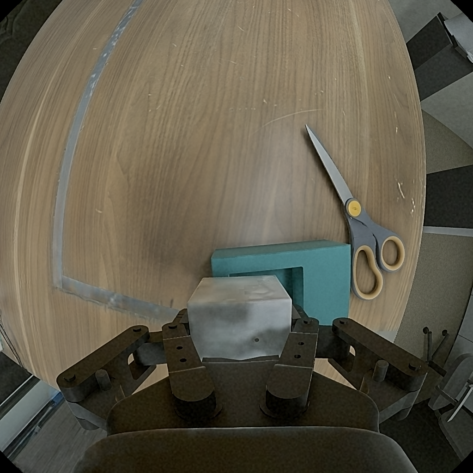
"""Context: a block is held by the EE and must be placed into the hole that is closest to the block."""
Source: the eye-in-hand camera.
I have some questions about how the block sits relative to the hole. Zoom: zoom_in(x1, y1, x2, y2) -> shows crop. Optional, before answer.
zoom_in(130, 210, 330, 410)
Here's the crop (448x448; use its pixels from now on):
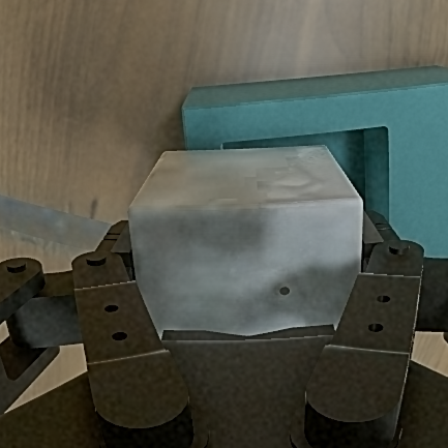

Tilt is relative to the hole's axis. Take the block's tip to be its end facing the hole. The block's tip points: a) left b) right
b

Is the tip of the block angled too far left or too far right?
Too far right

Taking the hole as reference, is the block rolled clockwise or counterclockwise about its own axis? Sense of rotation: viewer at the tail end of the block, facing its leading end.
Clockwise
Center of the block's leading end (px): (247, 223)
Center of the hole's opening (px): (310, 214)
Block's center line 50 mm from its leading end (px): (249, 300)
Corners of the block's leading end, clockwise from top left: (162, 150), (326, 143), (325, 286), (175, 291)
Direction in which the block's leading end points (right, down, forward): [0.01, -0.07, 1.00]
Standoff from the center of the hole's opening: 2.6 mm
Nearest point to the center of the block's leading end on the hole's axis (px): (311, 217)
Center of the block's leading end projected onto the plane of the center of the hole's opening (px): (247, 220)
